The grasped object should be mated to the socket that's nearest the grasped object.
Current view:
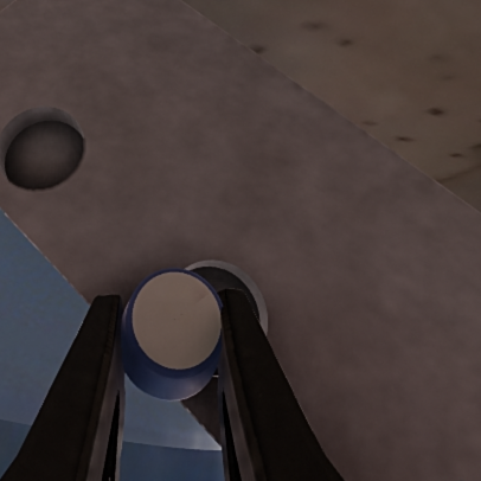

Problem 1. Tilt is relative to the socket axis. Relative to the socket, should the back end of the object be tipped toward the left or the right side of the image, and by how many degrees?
Toward the left side, 4 degrees
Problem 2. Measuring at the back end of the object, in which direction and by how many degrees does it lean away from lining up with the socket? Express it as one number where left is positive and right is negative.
-4°
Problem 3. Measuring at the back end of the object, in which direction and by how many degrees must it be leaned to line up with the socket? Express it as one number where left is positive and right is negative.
+4°
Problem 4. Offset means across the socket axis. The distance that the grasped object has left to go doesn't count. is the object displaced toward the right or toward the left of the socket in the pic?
toward the left
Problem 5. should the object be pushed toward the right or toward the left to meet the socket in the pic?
toward the right
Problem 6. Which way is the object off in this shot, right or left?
It's off to the left.
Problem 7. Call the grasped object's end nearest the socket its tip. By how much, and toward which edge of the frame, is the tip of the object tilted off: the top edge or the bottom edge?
10° toward the bottom edge
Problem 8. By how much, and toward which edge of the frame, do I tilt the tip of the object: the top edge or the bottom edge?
10° toward the top edge
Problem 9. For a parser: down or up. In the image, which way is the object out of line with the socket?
down
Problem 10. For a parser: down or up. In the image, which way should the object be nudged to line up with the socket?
up
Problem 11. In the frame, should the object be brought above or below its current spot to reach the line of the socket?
Above
